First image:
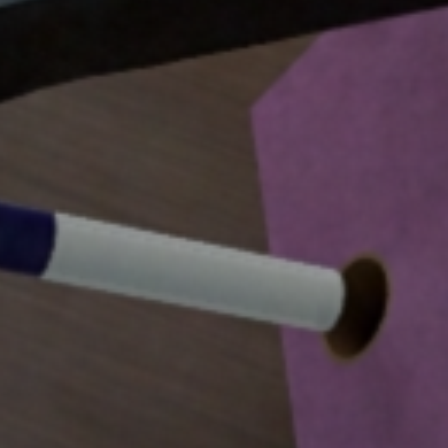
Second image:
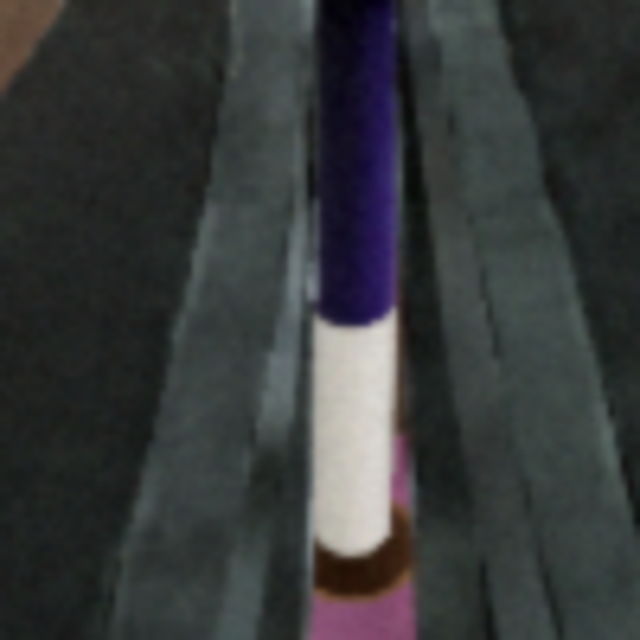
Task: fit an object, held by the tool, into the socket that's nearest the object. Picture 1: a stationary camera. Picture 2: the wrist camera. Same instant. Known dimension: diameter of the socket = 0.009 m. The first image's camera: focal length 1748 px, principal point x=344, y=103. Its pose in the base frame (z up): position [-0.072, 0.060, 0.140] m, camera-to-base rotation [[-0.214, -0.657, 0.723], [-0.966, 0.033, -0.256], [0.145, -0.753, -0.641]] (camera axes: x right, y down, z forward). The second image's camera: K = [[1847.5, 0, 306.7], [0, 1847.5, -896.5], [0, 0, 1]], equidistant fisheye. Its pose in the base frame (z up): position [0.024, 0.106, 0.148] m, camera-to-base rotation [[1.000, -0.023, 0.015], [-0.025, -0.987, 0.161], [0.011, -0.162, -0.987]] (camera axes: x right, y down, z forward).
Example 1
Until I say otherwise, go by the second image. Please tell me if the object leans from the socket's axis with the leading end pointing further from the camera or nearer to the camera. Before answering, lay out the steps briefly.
Leading end at x=351, y=526
30 mm back along its center line: x=353, y=258
If it were straight, that would be at x=351, y=309
The difference has a component of 54.7 px further from the camera
At about 12.51 px/mm, that's 54.7 / 12.51 = 4.4 mm
Its tail end leans asin(4.4 / 30) = 8° that way, so its leading end points nearer to the camera
=> Nearer
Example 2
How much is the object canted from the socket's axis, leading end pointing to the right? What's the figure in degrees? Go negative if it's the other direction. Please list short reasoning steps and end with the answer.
Leading end at x=351, y=526
30 mm back along its center line: x=353, y=258
If it were straight, that would be at x=351, y=309
The difference has a component of 1.9 px to the right
At about 16.41 px/mm, that's 1.9 / 16.41 = 0.1 mm
Its tail end leans asin(0.1 / 30) = 0° that way
=> 0
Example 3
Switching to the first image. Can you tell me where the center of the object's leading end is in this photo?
x=327, y=300
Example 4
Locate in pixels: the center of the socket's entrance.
x=355, y=307
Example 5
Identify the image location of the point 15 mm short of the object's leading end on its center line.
x=169, y=269
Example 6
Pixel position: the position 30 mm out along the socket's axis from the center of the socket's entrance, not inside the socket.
x=54, y=208
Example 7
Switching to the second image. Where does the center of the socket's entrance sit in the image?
x=351, y=545
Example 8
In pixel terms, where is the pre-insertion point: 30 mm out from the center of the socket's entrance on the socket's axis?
x=351, y=337
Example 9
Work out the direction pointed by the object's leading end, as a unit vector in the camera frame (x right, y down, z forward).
[0.01, 0.99, 0.17]
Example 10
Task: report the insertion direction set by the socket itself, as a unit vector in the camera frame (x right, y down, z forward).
[0.02, 0.95, 0.31]
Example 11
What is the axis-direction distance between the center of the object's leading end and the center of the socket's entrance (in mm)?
2.9
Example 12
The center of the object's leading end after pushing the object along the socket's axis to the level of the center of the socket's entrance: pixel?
x=351, y=543
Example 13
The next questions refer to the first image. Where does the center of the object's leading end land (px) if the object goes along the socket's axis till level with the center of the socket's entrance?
x=353, y=309
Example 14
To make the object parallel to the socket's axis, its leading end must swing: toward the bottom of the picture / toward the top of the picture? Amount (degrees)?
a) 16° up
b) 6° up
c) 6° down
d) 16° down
c
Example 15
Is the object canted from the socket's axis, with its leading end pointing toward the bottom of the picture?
No
